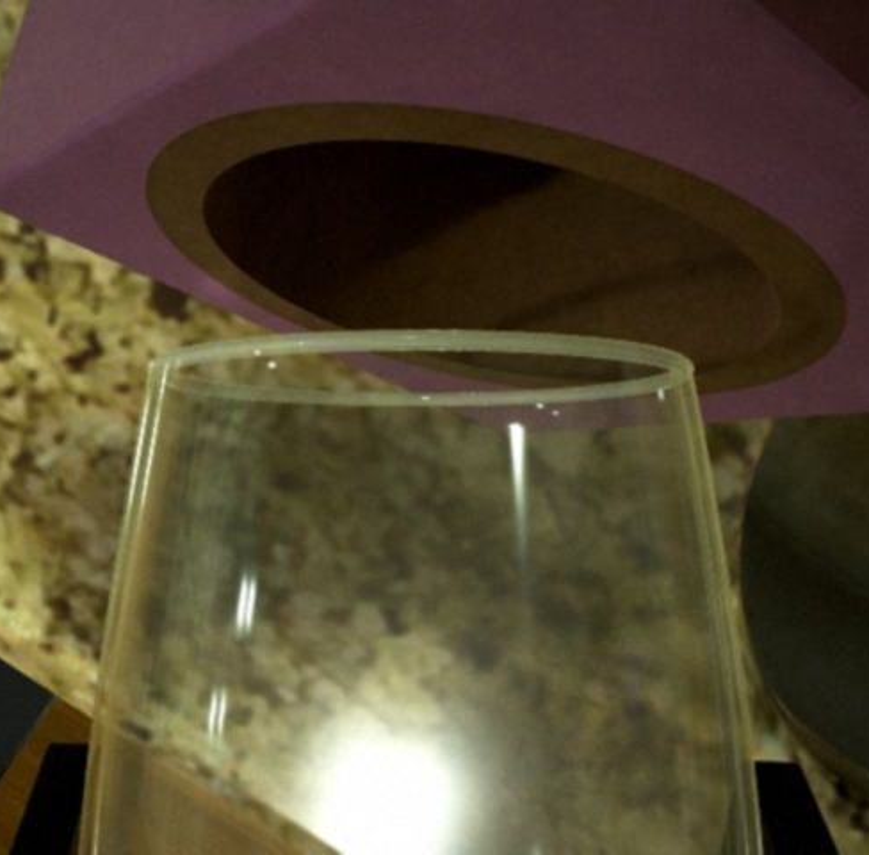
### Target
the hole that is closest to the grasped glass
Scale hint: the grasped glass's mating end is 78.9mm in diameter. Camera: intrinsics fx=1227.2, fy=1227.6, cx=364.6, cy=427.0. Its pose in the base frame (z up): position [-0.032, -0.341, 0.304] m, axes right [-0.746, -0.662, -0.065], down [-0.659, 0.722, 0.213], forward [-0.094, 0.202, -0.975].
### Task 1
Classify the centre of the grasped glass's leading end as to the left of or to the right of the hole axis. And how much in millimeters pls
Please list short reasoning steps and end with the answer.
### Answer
Leading end at (418, 368), hole at (481, 283)
Gap along the axis ≈ 16.9 mm
Pushed straight in, it lands at (445, 247)
Its miss has a component of 42.8 px left
Scale that way ≈ 7.39 px/mm
Offset = 42.8 / 7.39 = 5.8 mm
Final answer: left, 5.8 mm

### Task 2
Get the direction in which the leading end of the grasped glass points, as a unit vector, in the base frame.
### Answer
[0.65, -0.71, -0.28]

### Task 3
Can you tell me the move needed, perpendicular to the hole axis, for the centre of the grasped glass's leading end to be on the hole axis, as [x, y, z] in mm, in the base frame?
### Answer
[-7.4, 0.8, -8.8]

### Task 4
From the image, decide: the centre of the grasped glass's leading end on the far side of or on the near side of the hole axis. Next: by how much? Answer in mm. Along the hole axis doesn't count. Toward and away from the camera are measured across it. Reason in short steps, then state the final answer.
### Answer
Leading end at (418, 368), hole at (481, 283)
Gap along the axis ≈ 16.9 mm
Pushed straight in, it lands at (445, 247)
Its miss has a component of 27.1 px to the near side
Scale that way ≈ 2.7 px/mm
Offset = 27.1 / 2.7 = 10.0 mm
Final answer: near side, 10.0 mm

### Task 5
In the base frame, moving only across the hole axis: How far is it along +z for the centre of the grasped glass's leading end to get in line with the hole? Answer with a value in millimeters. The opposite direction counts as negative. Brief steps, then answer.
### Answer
Move right ≈ 5.8 mm, along [-0.87, -0.50, 0.03]
Move to the far side ≈ 10.0 mm, along [-0.24, 0.36, -0.90]
z: 5.8 × 0.03 + 10.0 × -0.9 = -8.8 mm
Final answer: -8.8

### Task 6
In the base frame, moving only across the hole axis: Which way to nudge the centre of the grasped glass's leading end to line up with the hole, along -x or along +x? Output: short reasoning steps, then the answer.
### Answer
Move right ≈ 5.8 mm, along [-0.87, -0.50, 0.03]
Move to the far side ≈ 10.0 mm, along [-0.24, 0.36, -0.90]
x: 5.8 × -0.87 + 10.0 × -0.24 = -7.4 mm
Final answer: -x

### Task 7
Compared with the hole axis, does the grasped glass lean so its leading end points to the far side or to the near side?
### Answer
near side

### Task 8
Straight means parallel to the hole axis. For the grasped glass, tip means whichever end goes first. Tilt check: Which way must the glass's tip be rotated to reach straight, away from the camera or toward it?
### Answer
The tip must be rotated 10° away from the camera.
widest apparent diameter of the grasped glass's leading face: 546 px
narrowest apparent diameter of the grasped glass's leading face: 66 px
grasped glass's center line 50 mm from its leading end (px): (417, 763)
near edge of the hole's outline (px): (516, 156)
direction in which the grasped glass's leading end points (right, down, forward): [0.00, -1.00, 0.07]
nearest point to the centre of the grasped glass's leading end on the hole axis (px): (456, 397)
